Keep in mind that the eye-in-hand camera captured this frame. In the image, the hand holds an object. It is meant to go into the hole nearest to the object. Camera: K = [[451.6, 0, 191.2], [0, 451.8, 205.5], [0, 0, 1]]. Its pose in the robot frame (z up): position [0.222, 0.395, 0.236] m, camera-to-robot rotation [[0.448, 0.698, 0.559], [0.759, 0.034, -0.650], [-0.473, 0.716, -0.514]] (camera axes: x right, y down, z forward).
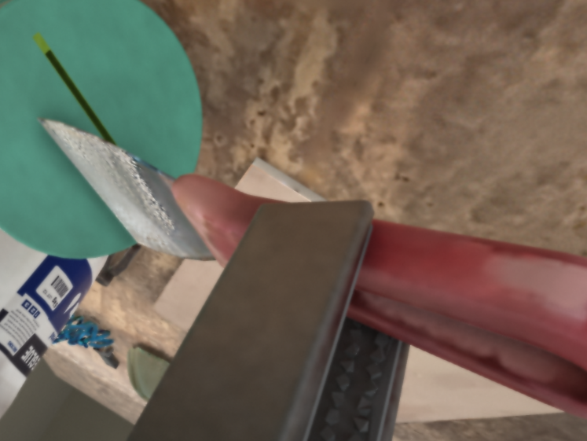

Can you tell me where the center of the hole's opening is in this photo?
[101, 128]
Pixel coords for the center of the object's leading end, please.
[92, 186]
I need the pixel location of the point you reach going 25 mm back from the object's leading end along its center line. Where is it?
[116, 194]
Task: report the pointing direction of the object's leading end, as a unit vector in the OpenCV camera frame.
[-0.59, -0.17, 0.79]
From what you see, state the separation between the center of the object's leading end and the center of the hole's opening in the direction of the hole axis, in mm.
3.7
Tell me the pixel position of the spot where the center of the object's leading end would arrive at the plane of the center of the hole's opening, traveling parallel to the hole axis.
[89, 185]
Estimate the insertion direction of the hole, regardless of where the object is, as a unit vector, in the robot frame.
[0.00, -0.98, -0.22]
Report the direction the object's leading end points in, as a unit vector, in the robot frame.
[0.05, -0.97, -0.25]
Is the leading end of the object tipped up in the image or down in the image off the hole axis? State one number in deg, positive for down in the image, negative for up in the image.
+1
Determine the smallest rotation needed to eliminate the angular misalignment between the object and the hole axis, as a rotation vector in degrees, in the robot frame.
[-2, 1, -3]
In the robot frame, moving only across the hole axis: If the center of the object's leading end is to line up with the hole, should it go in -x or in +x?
-x
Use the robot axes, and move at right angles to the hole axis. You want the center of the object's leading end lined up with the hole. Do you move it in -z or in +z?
-z
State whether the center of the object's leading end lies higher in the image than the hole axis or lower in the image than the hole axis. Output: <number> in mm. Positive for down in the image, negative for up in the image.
+27.8
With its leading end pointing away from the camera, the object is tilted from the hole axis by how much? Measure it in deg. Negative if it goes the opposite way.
+3
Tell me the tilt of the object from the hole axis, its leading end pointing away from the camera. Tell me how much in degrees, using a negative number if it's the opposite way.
+3
